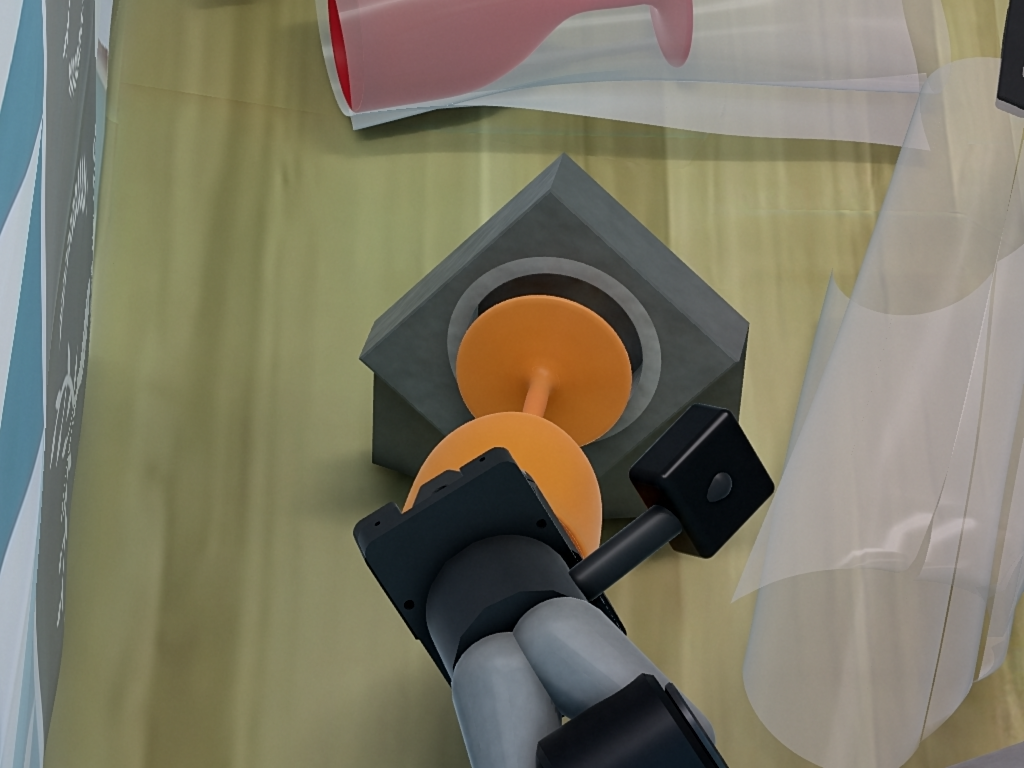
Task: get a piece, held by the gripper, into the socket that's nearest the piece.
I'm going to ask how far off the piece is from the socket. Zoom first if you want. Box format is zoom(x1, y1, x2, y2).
zoom(400, 210, 710, 520)
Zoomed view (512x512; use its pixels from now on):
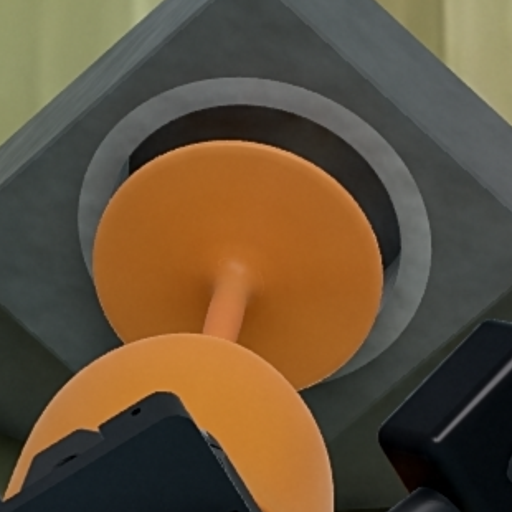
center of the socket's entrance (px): (253, 235)
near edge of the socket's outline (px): (296, 114)
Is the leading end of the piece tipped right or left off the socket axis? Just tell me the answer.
left
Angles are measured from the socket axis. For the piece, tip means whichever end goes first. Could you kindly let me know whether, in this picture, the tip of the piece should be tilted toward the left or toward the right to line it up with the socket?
The tip should be tilted toward the right.
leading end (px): (238, 268)
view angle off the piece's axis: 30°
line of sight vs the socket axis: 31°
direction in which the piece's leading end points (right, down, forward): [0.14, -0.48, 0.87]
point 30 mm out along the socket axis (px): (233, 292)
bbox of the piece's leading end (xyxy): [94, 139, 382, 395]
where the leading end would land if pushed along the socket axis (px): (246, 243)
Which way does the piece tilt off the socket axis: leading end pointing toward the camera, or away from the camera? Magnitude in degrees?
away, 2°
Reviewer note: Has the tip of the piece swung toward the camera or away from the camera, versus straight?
The tip has swung 2° away from the camera.
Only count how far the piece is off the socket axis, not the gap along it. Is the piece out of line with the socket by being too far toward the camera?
No
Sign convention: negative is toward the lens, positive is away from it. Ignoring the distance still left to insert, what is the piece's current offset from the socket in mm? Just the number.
2.9
